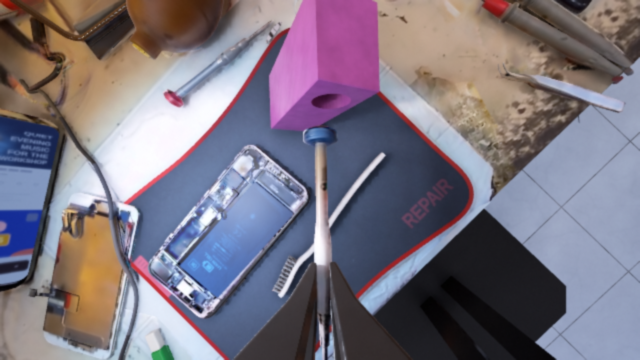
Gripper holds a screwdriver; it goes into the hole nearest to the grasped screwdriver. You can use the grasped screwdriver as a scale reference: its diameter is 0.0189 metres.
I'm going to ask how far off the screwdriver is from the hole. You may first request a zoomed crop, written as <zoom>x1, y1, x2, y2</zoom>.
<zoom>200, 60, 390, 250</zoom>
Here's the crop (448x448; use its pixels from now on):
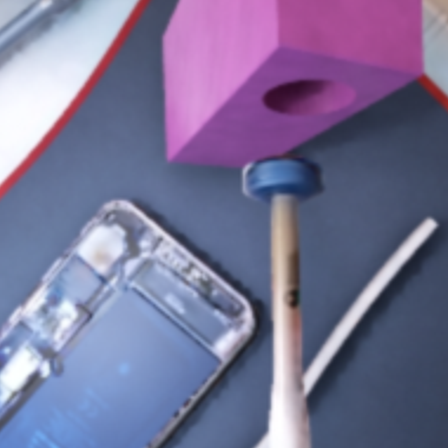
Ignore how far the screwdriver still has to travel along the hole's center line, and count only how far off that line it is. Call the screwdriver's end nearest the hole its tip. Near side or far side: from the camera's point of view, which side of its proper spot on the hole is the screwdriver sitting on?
Near side
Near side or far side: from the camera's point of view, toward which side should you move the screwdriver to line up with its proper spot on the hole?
Far side
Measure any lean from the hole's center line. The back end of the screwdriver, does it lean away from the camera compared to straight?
No
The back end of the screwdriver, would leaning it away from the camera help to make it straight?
Yes
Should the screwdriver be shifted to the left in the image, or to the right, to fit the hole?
It should be shifted to the right.
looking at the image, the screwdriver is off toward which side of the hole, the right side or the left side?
the left side
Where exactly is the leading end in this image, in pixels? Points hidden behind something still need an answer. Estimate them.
x=283, y=163
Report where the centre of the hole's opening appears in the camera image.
x=308, y=99
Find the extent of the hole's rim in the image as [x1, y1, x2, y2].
[262, 79, 355, 115]
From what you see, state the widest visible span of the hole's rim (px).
94 px
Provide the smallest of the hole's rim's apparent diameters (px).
35 px
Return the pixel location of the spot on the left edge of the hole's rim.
x=262, y=101
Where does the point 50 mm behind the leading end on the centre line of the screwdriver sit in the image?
x=286, y=383
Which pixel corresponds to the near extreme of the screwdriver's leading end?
x=282, y=149
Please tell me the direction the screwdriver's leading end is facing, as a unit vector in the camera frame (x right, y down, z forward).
[-0.01, -0.99, 0.11]
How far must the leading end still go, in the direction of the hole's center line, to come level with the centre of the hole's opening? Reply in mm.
16.2 mm
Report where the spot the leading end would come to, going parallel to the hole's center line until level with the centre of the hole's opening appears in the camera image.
x=281, y=93
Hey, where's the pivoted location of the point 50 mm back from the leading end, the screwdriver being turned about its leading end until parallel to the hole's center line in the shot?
x=290, y=378
